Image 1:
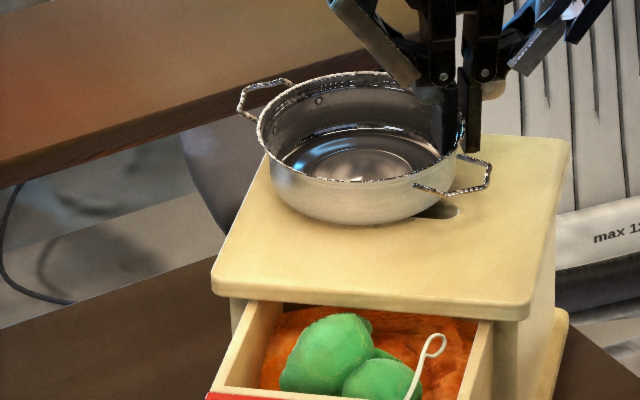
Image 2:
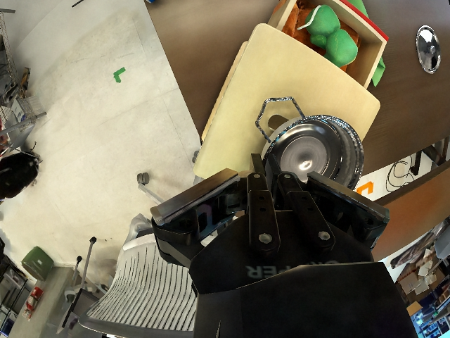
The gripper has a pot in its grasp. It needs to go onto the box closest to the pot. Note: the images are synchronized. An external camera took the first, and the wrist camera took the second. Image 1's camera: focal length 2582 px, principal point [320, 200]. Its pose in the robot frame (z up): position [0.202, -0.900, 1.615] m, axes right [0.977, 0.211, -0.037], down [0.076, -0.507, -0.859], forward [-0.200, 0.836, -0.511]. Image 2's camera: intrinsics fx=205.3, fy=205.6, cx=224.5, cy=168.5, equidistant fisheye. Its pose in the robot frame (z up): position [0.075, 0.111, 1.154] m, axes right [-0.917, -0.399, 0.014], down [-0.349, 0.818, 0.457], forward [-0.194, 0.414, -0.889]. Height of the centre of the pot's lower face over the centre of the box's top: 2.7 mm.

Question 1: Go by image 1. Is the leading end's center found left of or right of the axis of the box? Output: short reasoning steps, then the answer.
Leading end at [363, 177], box at [396, 205]
Gap along the axis ≈ 2.7 mm
Pushed straight on, it lands at [363, 182]
Its miss has a component of 32.7 px left
Scale that way ≈ 2.09 px/mm
Offset = 32.7 / 2.09 = 15.6 mm
=> Left
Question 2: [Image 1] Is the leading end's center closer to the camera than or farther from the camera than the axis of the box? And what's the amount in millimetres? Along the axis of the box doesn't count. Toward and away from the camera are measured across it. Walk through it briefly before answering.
Image 1: leading end at [363, 177], box at [396, 205]
Image 2: leading end at [304, 160], box at [296, 134]
Let g be the gap along the axis, d the offset away from image 1's camera, and s the offset to the right in image 1
s ≈ -15.7 mm
In image 1 it looks 13.6 mm out along the axis: 0.86 g + 0.51 d = 13.6
In image 2 it looks 12.6 mm across the axis (down is positive): 0.89 d + 0.45 s = 12.6
Solving: g = 2.7 mm, d = 22.1 mm
=> Farther, 22.1 mm
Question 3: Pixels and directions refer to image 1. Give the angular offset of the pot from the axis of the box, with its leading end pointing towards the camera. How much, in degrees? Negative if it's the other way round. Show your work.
Leading end at [363, 177]
30 mm back along its center line: [361, 125]
If it were straight, that would be at [361, 123]
The difference has a component of 1.4 px closer to the camera
At about 1.02 px/mm, that's 1.4 / 1.02 = 1.4 mm
Its back end leans asin(1.4 / 30) = 3° that way, so its leading end points farther from the camera
=> -3
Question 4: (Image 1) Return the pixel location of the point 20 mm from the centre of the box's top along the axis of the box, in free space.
[395, 168]
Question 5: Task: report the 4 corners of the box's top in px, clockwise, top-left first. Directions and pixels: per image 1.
[280, 118], [572, 139], [528, 304], [206, 276]
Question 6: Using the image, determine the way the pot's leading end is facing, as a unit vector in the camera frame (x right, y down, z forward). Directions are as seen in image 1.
[0.04, 0.83, 0.55]
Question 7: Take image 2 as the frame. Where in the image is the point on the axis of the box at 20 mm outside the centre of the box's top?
[304, 142]
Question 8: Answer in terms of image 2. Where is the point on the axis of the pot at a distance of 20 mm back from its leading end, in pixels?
[312, 169]
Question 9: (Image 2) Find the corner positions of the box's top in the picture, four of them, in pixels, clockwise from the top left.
[259, 19], [382, 103], [311, 216], [190, 174]
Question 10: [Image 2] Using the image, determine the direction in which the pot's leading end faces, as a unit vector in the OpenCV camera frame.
[-0.02, -0.42, 0.91]
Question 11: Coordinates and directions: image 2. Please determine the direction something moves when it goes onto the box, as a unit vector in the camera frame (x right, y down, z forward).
[-0.01, -0.46, 0.89]
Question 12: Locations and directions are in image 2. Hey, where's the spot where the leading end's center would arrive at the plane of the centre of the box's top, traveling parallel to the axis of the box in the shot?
[303, 159]
